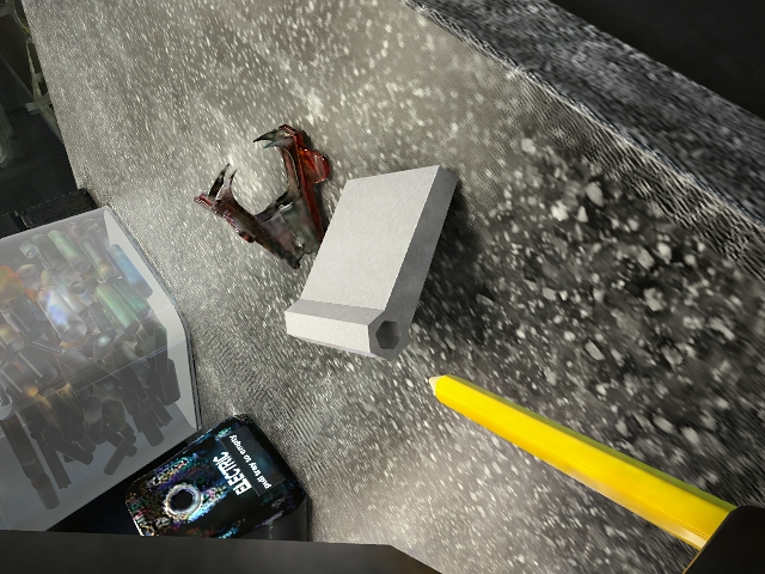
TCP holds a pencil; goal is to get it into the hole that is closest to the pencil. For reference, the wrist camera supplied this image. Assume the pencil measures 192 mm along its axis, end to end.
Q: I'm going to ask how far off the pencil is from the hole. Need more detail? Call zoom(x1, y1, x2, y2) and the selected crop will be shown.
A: zoom(290, 270, 510, 490)
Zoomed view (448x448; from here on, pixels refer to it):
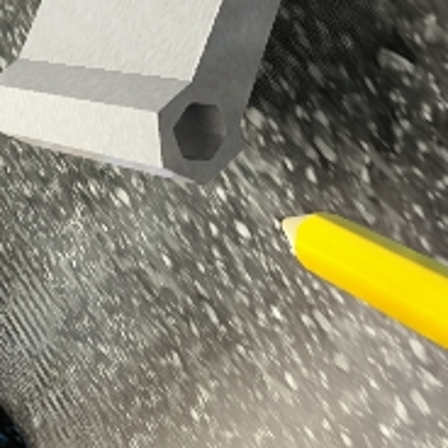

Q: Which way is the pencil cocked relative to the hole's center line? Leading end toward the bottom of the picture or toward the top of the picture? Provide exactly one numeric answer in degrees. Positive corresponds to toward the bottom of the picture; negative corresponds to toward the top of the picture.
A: -5

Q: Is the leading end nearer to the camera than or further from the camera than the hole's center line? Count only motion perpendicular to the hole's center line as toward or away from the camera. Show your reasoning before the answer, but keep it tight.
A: Leading end at [278, 219], hole at [200, 132]
Gap along the axis ≈ 25.0 mm
Pushed straight in, it lands at [180, 194]
Its miss has a component of 6.3 px nearer to the camera
Scale that way ≈ 5.99 px/mm
Offset = 6.3 / 5.99 = 1.1 mm
Final answer: Nearer

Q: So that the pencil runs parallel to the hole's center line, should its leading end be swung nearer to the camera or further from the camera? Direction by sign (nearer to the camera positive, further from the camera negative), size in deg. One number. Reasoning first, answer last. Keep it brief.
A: Leading end at [278, 219]
30 mm back along its center line: [379, 271]
If it were straight, that would be at [429, 257]
The difference has a component of 41.7 px nearer to the camera
At about 7.01 px/mm, that's 41.7 / 7.01 = 5.9 mm
Its tail end leans asin(5.9 / 30) = 11° that way, so its leading end points further from the camera
Final answer: 11

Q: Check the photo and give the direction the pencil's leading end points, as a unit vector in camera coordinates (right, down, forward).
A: [-0.31, -0.08, 0.95]

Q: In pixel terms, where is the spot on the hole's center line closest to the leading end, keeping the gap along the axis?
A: [300, 150]
